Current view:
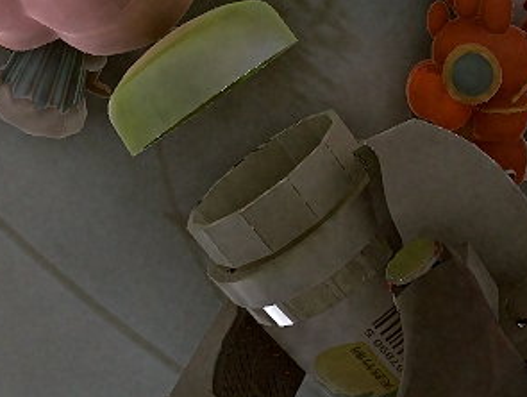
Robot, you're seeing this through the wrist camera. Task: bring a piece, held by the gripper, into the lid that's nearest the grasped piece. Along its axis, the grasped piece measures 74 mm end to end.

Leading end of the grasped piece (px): (260, 167)
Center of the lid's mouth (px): (215, 98)
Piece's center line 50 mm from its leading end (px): (397, 336)
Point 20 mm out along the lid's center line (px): (268, 174)
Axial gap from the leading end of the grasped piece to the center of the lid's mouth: 16 mm
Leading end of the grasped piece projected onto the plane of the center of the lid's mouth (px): (211, 98)

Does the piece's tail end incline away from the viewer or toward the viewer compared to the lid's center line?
Away

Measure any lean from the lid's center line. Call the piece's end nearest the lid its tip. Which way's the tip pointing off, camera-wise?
Toward the camera.

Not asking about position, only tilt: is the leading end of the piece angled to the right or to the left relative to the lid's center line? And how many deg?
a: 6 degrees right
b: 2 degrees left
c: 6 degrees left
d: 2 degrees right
b

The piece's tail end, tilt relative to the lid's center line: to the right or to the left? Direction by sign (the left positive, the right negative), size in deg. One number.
-2
